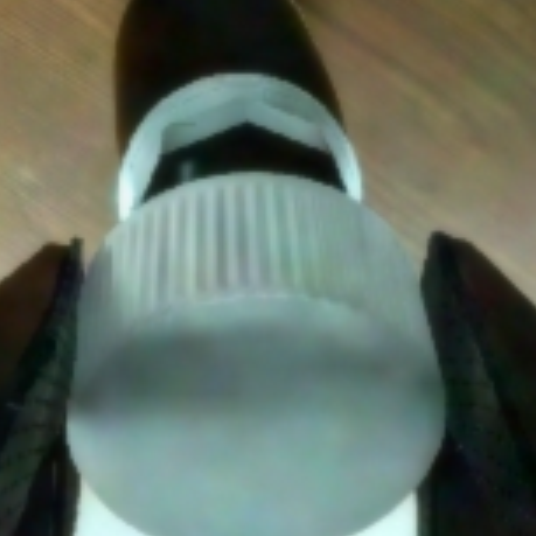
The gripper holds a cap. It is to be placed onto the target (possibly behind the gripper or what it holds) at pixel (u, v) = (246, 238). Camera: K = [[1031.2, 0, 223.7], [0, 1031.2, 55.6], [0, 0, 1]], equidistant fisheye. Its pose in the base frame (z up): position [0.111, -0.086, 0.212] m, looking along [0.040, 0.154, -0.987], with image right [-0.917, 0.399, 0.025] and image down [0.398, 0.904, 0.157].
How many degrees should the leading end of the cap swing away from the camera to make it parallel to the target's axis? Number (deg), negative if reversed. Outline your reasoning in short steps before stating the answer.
If it were straight, the cap would be seen about 24° from end-on
It's seen about 38° from end-on
Its rear end leans 38 - 24 = 14° farther from the camera, so its leading end points closer to the camera
Answer: 14
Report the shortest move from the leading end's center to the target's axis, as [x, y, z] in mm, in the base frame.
[-1.1, -1.3, 0.0]
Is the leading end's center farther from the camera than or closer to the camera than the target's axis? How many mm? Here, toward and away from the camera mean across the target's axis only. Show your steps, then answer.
Leading end at (250, 318), target at (246, 238)
Gap along the axis ≈ 17.2 mm
Pushed straight on, it lands at (242, 253)
Its miss has a component of 14.2 px farther from the camera
Scale that way ≈ 8.92 px/mm
Offset = 14.2 / 8.92 = 1.6 mm
Answer: 1.6 mm farther
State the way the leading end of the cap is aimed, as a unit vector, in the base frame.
[-0.10, -0.23, -0.97]
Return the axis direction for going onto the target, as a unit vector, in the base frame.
[0.00, 0.00, -1.00]
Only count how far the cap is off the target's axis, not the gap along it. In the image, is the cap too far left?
Yes
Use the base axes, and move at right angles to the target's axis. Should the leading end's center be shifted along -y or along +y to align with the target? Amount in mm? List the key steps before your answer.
Move right ≈ 0.7 mm, along [-0.96, 0.28, 0.00]
Move farther from the camera ≈ -1.6 mm, along [0.28, 0.96, 0.00]
y: 0.7 × 0.28 + -1.6 × 0.96 = -1.3 mm
Answer: 1.3 mm -y
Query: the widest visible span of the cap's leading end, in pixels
340
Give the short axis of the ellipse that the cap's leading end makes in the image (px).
266
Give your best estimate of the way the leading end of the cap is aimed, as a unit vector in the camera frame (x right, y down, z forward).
[-0.02, -0.40, 0.92]
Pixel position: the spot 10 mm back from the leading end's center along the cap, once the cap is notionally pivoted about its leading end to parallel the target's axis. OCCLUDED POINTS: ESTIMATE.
(256, 367)
